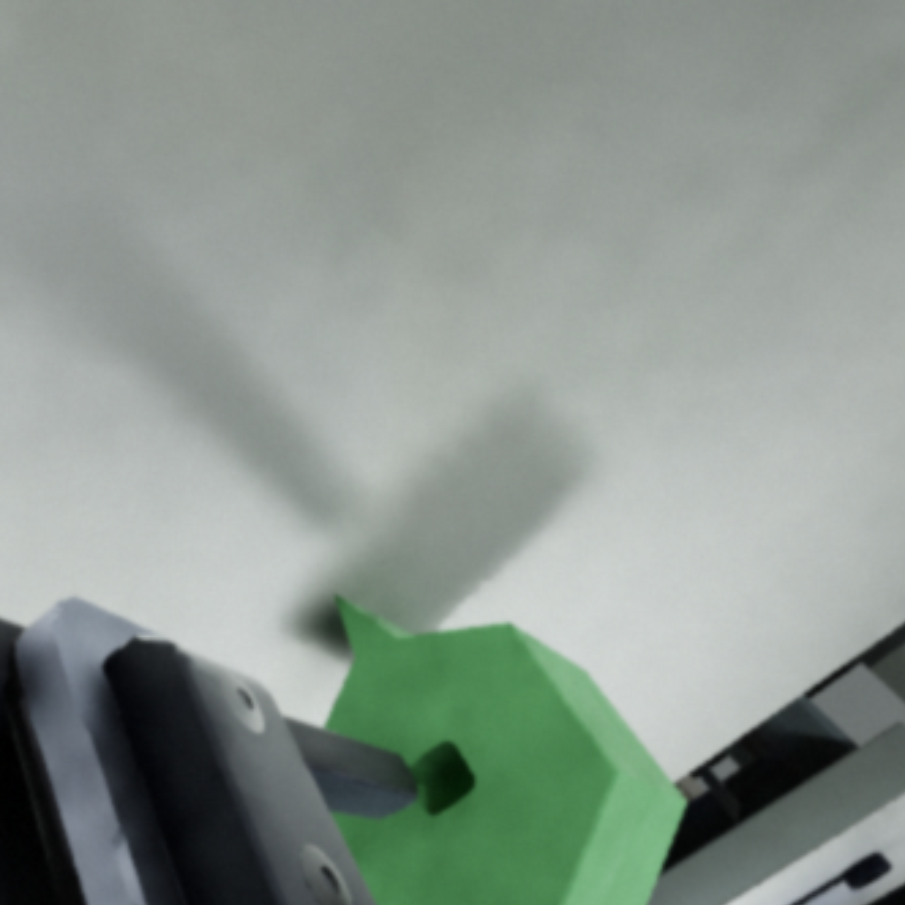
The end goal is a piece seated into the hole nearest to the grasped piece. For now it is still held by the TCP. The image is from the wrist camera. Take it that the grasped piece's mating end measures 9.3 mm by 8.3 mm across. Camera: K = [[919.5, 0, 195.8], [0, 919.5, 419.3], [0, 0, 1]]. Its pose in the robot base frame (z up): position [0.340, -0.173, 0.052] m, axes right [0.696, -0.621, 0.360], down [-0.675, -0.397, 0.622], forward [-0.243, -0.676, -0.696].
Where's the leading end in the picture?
(391, 787)
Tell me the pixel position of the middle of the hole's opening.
(440, 777)
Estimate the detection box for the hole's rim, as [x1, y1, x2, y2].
[408, 741, 475, 814]
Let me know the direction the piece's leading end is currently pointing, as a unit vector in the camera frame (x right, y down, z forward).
[0.52, 0.40, 0.75]
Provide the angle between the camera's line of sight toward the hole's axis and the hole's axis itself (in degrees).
26 deg
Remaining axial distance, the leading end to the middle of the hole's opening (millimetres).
7.3 mm
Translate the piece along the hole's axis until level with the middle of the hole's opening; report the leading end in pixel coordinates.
(412, 793)
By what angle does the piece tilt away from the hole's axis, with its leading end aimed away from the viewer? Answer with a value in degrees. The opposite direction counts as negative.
+7
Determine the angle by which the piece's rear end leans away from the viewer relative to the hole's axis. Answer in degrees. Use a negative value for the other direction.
-7
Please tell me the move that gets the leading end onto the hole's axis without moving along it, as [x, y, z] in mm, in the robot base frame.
[5.5, 0.0, 0.7]
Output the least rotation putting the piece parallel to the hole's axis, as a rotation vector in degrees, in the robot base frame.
[-5, 0, 5]
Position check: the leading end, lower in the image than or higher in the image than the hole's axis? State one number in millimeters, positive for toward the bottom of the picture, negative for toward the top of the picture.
+3.6
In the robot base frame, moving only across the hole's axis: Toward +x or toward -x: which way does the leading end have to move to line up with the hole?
+x
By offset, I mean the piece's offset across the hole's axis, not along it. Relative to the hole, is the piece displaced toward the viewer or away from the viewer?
Away from the viewer
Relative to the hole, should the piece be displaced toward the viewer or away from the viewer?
Toward the viewer
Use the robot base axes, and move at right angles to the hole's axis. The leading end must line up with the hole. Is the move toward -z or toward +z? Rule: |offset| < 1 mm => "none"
none
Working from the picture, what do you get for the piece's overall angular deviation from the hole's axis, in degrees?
7 deg
